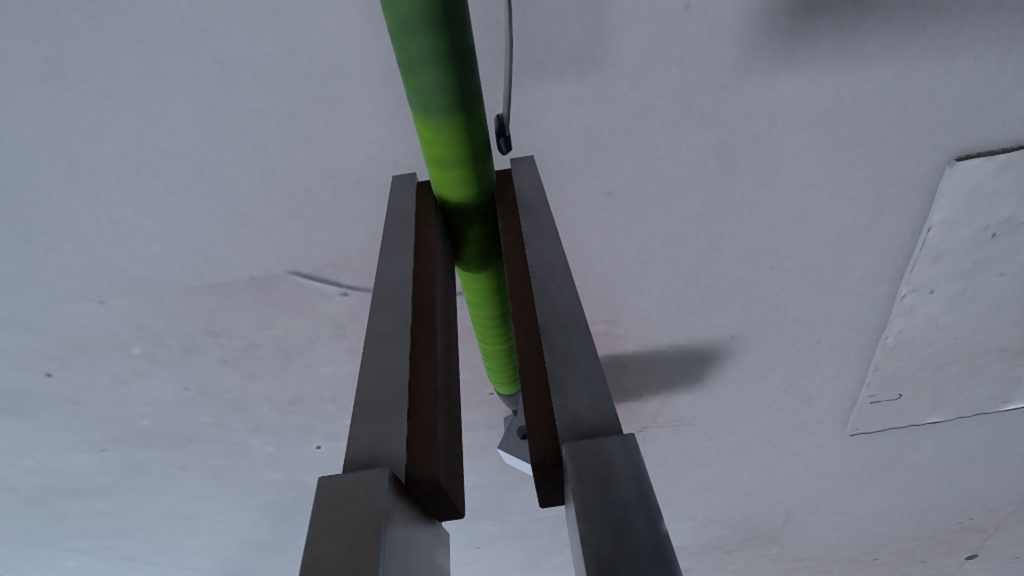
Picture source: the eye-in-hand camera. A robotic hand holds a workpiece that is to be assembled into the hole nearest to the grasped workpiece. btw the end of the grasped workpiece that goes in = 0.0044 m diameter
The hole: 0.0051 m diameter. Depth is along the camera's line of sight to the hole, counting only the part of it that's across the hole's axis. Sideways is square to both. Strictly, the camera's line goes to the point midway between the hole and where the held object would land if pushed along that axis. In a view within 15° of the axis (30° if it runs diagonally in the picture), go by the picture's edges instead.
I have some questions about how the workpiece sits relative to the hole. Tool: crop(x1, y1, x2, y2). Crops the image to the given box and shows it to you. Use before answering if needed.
crop(460, 360, 570, 470)
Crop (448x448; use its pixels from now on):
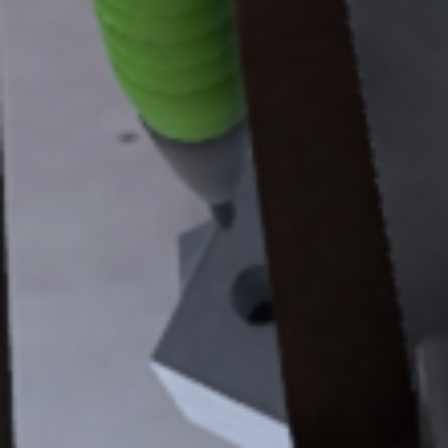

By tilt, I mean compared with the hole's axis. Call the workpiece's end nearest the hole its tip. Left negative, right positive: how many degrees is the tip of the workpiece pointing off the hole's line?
-5.0°

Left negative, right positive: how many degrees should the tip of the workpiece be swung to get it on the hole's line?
5.0°

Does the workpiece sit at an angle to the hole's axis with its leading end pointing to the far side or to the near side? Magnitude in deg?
4.3° to the near side

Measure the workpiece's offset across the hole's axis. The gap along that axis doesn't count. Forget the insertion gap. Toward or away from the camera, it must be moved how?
Away from the camera

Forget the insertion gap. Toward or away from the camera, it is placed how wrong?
Too much toward the camera
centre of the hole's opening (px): (259, 294)
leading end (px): (226, 230)
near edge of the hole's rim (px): (271, 322)
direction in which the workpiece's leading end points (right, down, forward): [0.09, 0.62, 0.78]
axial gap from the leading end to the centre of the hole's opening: 25.4 mm
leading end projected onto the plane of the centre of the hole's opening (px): (267, 323)
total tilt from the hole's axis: 6.6°
